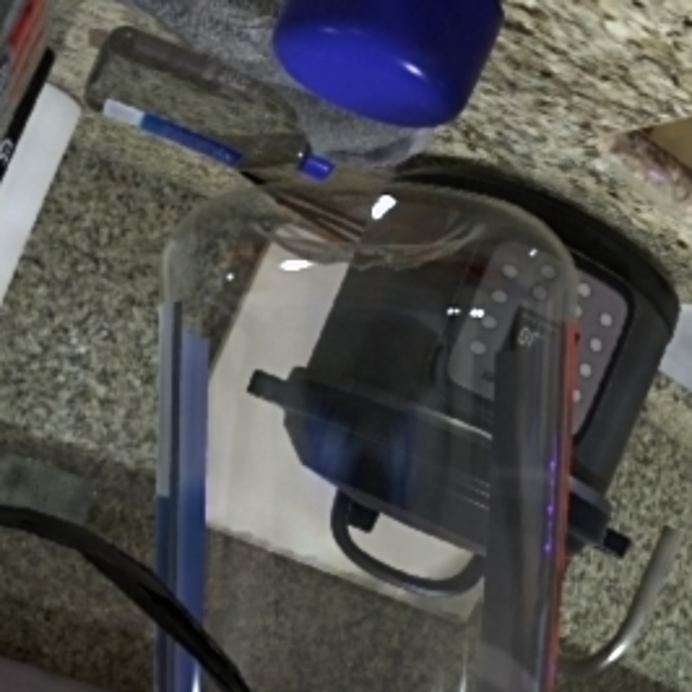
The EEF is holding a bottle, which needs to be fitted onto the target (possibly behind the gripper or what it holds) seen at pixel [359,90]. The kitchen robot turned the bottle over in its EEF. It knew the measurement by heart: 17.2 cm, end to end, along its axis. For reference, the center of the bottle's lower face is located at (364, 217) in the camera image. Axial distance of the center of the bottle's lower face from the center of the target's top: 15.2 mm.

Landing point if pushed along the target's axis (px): (399, 136)

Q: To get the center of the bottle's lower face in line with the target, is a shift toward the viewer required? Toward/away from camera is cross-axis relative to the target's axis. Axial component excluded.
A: Yes

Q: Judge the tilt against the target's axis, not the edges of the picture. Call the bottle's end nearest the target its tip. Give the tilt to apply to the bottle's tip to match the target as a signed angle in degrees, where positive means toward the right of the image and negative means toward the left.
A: +21°

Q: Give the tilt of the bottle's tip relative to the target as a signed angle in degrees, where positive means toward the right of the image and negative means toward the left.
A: -21°

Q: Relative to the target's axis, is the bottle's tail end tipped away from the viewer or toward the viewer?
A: Toward
